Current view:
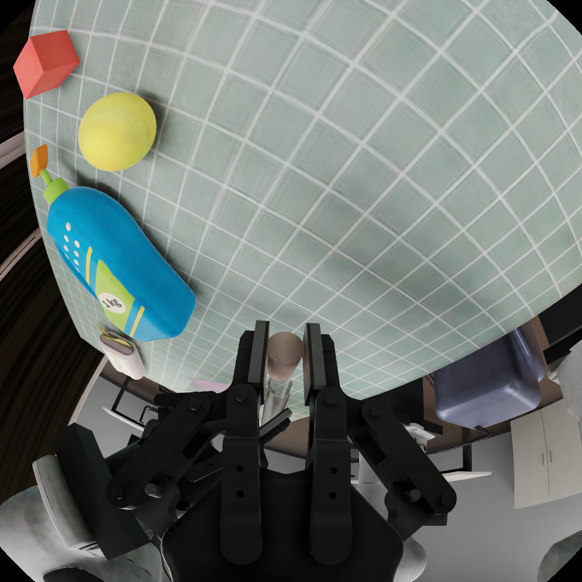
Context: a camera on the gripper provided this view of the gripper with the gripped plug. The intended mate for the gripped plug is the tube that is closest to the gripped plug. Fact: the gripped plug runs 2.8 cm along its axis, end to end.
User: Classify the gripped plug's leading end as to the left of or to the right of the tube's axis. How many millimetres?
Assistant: 2.5 mm left

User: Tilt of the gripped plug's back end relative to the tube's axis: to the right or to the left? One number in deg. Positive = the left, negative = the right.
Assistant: 0

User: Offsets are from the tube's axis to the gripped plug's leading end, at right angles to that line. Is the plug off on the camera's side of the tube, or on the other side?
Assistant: the camera's side

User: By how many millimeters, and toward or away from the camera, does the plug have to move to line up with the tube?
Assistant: 4.5 mm away from the camera.
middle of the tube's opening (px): [280, 385]
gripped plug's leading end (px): [280, 369]
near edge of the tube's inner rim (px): [277, 395]
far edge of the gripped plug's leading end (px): [283, 359]
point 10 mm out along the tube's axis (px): [281, 380]
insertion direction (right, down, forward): [-0.13, 0.65, 0.75]
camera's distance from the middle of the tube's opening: 19.7 cm
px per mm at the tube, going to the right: 1.4
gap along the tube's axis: 35.8 mm
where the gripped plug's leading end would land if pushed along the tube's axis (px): [275, 389]
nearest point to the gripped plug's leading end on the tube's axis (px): [285, 364]
